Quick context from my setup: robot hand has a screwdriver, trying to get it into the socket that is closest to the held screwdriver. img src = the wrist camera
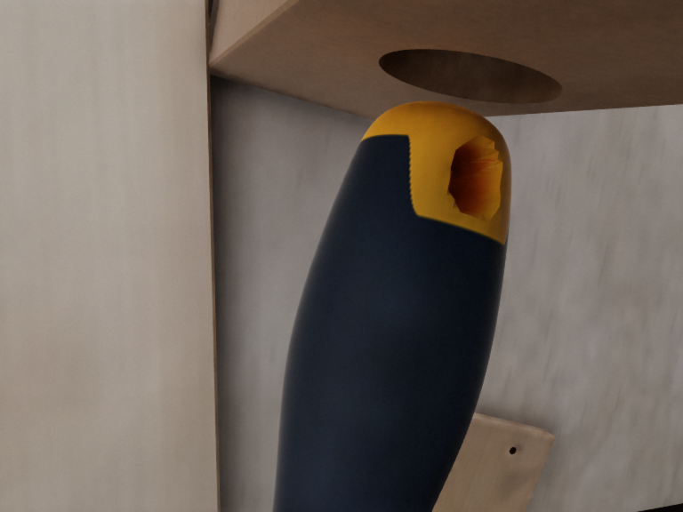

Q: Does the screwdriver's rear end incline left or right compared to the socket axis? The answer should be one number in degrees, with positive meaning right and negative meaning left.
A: -1

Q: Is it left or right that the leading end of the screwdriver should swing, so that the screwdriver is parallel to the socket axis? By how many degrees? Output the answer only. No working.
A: 1 deg left

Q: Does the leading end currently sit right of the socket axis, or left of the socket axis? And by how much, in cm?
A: 0.3 cm left

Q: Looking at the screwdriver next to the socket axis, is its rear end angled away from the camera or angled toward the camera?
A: toward

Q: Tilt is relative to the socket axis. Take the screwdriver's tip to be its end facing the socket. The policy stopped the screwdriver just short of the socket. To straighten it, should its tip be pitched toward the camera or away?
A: Its tip should be pitched toward the camera.
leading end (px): (445, 112)
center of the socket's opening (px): (467, 79)
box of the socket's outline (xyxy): [378, 49, 563, 103]
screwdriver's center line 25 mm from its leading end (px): (413, 243)
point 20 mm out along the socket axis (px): (442, 186)
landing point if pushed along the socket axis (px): (453, 76)
